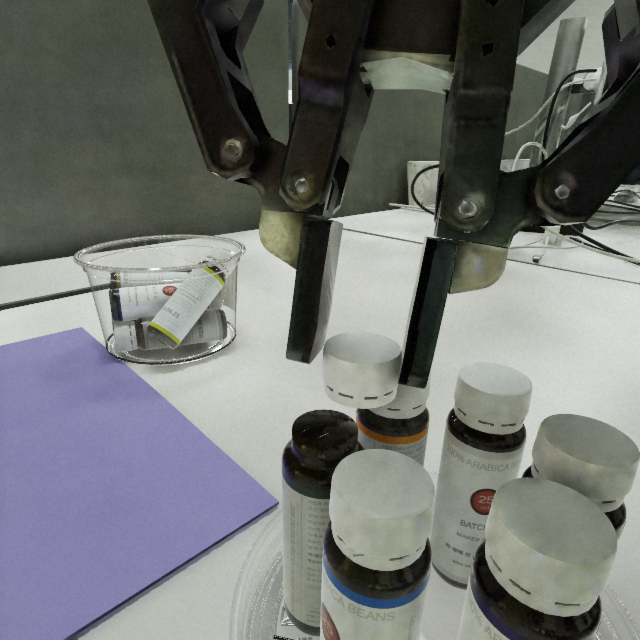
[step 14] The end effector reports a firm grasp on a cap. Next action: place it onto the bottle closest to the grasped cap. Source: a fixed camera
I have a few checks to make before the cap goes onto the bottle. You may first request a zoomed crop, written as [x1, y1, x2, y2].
[280, 320, 470, 510]
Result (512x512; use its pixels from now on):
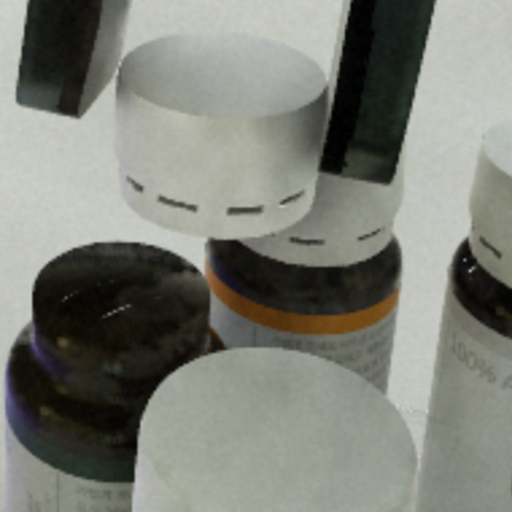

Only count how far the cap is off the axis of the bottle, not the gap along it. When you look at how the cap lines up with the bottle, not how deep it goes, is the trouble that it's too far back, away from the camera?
Yes

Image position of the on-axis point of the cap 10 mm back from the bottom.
(220, 101)

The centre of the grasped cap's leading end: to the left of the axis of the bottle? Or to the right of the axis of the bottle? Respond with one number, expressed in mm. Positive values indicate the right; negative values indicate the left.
+9

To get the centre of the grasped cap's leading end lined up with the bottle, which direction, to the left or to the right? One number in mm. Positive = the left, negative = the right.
+9

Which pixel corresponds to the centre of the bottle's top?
(121, 290)

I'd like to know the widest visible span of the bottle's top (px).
179 px

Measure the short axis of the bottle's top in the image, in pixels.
107 px

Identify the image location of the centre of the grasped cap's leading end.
(215, 186)

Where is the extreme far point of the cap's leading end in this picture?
(214, 139)

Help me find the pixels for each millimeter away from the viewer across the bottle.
5.9
